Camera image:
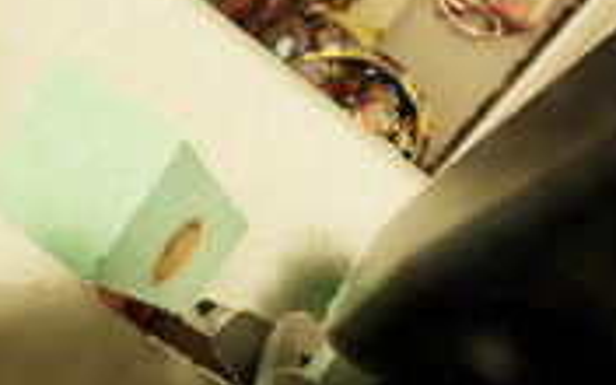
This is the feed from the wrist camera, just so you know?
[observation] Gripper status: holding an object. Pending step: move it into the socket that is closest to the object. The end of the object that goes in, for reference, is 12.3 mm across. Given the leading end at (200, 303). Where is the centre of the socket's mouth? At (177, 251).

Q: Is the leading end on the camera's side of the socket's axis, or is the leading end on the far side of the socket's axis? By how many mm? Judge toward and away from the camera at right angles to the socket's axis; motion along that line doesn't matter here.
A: camera's side, 4.8 mm
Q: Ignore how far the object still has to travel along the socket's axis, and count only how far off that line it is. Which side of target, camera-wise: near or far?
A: Near.
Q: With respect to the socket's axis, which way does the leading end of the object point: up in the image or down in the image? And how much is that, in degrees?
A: up, 4°
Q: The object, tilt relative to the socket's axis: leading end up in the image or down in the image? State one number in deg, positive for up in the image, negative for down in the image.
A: 4
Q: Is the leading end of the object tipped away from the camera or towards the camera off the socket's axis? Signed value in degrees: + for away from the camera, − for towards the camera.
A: 10
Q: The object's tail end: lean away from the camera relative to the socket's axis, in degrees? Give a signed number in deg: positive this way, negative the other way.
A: -10
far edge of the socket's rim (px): (186, 258)
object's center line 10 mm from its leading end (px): (239, 337)
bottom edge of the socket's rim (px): (157, 280)
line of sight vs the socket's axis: 71°
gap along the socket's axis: 10.9 mm
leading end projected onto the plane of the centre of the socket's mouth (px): (154, 269)
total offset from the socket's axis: 7.2 mm
